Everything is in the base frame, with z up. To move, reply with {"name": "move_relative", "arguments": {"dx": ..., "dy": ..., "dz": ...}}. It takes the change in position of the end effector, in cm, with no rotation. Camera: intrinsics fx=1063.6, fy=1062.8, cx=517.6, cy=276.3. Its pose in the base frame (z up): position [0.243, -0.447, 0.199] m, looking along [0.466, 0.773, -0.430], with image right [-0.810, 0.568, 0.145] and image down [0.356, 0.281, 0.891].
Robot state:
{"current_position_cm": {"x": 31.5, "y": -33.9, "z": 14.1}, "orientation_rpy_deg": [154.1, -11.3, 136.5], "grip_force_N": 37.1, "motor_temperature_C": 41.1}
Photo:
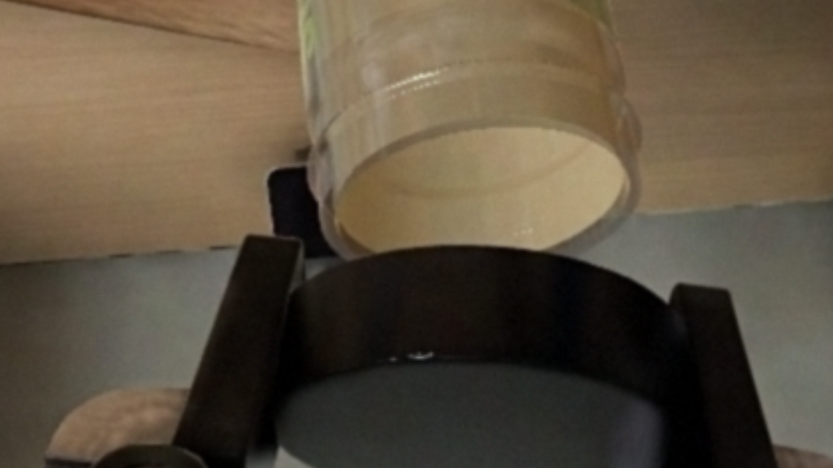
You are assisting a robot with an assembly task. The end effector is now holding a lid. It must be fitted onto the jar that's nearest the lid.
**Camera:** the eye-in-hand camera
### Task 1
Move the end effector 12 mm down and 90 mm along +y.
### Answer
{"name": "move_relative", "arguments": {"dx": 0.0, "dy": 9.0, "dz": -1.2}}

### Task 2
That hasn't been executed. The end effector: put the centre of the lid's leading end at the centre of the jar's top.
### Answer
{"name": "move_relative", "arguments": {"dx": 0.2, "dy": 0.7, "dz": -2.3}}
